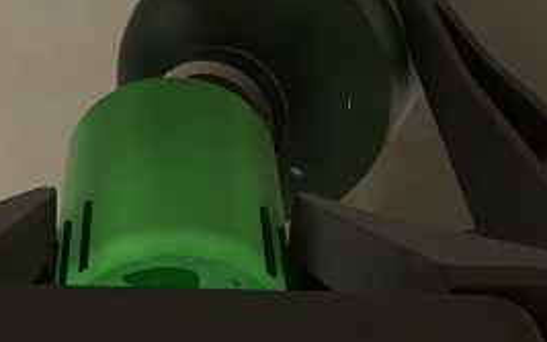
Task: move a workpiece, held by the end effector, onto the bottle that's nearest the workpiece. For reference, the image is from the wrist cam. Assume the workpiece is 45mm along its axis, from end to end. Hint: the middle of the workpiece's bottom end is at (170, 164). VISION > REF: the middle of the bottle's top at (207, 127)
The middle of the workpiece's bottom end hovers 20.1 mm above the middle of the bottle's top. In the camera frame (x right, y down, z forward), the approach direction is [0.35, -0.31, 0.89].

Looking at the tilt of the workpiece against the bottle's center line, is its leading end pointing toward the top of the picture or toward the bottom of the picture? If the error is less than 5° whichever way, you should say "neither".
Up

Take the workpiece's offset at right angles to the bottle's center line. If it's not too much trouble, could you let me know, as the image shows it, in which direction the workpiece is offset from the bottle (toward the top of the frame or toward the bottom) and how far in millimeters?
Toward the bottom of the frame, 0.8 mm

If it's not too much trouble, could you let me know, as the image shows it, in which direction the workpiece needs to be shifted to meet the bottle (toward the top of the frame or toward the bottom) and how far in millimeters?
Toward the top of the frame, 0.8 mm

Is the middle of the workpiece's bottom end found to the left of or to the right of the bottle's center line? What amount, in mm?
0.1 mm right

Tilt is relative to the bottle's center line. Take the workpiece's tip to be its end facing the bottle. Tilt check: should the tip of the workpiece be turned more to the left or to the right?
right

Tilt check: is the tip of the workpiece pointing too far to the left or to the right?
left

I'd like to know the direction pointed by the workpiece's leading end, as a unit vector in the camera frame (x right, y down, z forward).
[-0.01, -0.57, 0.82]

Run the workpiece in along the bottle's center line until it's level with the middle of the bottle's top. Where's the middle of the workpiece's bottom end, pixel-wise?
(207, 131)

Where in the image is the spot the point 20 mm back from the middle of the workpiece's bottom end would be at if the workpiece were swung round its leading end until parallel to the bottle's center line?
(127, 204)
